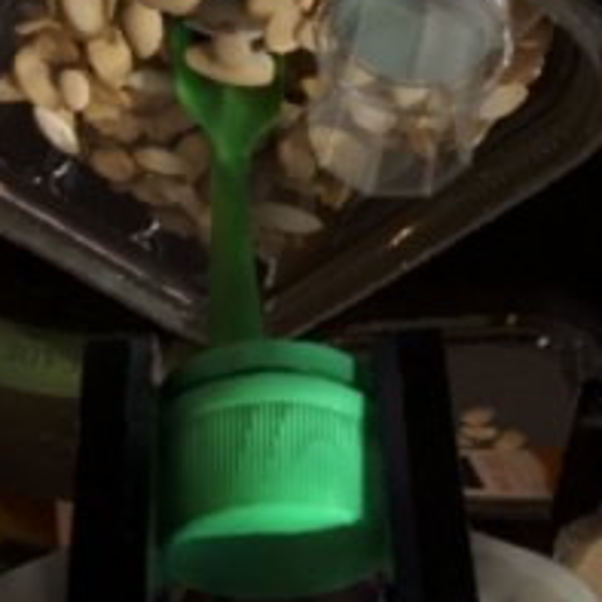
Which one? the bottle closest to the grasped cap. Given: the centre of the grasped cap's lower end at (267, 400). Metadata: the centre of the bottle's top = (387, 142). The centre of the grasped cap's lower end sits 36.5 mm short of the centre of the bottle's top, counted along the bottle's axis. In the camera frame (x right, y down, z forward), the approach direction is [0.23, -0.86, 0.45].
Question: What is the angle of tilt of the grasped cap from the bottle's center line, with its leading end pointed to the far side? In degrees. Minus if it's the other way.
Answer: +3
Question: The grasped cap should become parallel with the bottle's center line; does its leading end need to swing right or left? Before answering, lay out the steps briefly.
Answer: Leading end at (267, 400)
10 mm back along its center line: (270, 481)
If it were straight, that would be at (246, 480)
The difference has a component of 23.9 px right
At about 9.4 px/mm, that's 23.9 / 9.4 = 2.5 mm
Its tail end leans asin(2.5 / 10) = 14° that way, so its leading end points left
So: right
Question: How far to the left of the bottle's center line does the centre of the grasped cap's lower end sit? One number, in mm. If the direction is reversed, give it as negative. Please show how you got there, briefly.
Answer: Leading end at (267, 400), bottle at (387, 142)
Gap along the axis ≈ 36.5 mm
Pushed straight on, it lands at (333, 155)
Its miss has a component of 49.7 px left
Scale that way ≈ 8.02 px/mm
Offset = 49.7 / 8.02 = 6.2 mm
So: +6.2
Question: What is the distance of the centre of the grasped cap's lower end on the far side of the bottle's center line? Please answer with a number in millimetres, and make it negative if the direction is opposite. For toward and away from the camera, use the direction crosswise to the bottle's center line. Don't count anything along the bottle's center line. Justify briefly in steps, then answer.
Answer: Leading end at (267, 400), bottle at (387, 142)
Gap along the axis ≈ 36.5 mm
Pushed straight on, it lands at (333, 155)
Its miss has a component of 25.1 px to the far side
Scale that way ≈ 5.62 px/mm
Offset = 25.1 / 5.62 = 4.5 mm
So: +4.5
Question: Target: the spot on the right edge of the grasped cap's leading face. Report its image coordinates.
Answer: (378, 403)
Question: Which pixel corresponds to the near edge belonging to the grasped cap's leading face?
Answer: (279, 338)
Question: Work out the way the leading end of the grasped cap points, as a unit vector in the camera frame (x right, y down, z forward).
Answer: [-0.03, -0.87, 0.49]
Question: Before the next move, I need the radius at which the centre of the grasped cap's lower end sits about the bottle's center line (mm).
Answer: 7.6 mm
